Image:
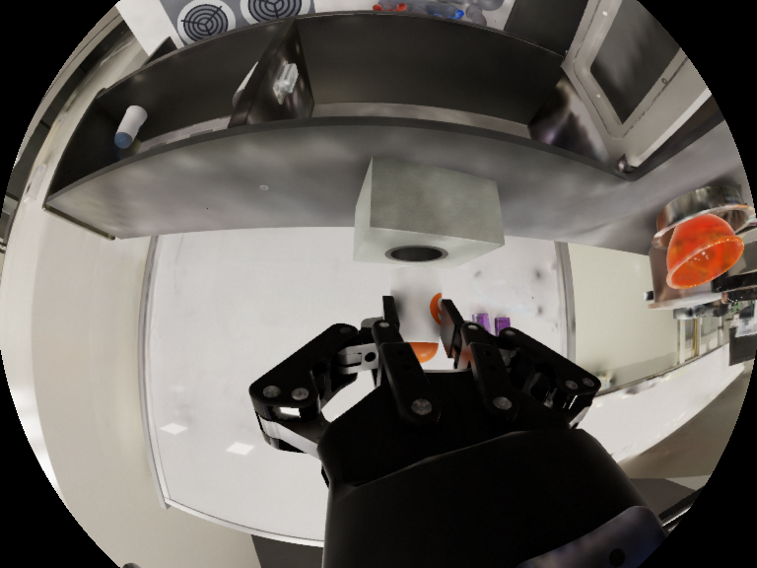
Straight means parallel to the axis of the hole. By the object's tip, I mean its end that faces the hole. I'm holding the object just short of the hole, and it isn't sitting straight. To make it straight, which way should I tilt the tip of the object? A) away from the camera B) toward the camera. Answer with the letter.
B
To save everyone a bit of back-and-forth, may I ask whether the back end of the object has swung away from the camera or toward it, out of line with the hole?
Toward
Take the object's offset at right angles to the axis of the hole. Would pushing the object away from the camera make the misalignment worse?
No
